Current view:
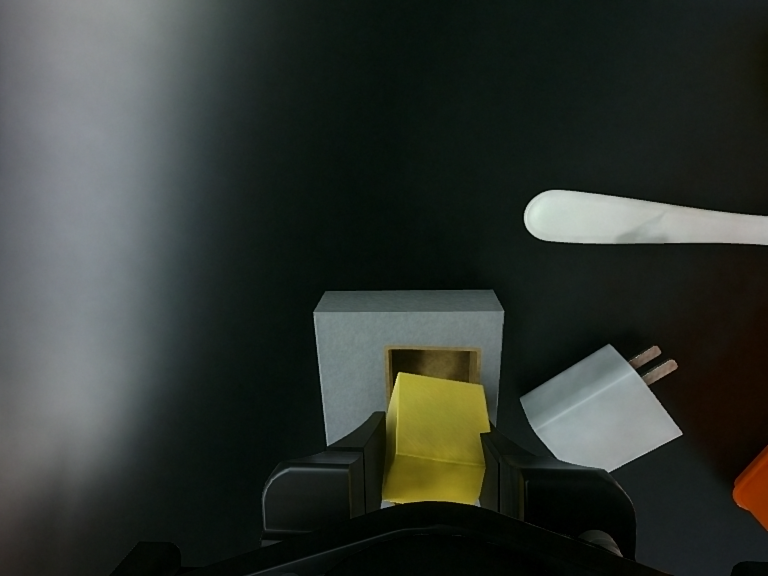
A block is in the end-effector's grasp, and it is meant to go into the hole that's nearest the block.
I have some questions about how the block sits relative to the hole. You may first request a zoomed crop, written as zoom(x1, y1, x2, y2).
zoom(330, 270, 540, 480)
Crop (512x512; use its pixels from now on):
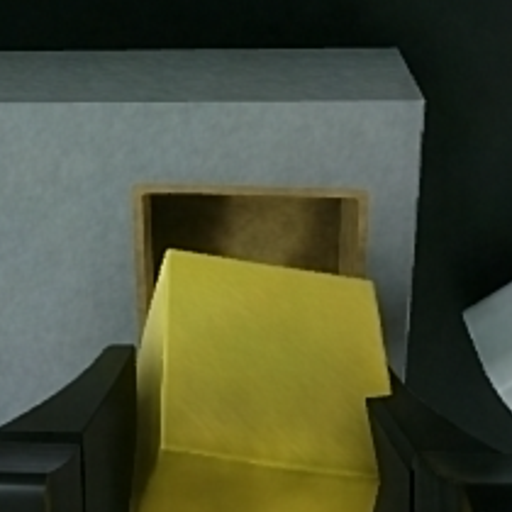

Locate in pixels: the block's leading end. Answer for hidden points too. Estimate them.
[247, 326]

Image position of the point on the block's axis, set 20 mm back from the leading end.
[251, 434]

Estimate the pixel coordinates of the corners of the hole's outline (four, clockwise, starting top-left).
[141, 192], [360, 193], [351, 378], [148, 375]

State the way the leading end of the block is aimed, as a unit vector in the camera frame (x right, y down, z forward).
[0.06, -0.61, 0.79]

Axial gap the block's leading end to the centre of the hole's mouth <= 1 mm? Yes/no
No

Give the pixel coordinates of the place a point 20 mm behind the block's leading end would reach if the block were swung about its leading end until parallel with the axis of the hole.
[252, 407]

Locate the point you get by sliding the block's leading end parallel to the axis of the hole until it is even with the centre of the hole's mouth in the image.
[244, 287]

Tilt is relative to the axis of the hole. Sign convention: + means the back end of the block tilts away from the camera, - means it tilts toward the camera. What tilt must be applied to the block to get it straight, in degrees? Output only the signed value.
-18

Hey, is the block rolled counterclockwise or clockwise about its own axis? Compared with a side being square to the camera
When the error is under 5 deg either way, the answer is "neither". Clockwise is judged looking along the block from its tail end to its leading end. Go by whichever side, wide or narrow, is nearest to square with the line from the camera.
Clockwise

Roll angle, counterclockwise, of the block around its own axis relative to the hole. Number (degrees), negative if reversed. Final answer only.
-12

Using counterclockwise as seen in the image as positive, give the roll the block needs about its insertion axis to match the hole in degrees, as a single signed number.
12

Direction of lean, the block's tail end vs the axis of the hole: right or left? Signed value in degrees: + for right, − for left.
-1

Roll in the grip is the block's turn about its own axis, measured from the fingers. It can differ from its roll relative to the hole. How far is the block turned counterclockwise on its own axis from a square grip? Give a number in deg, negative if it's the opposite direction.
-13
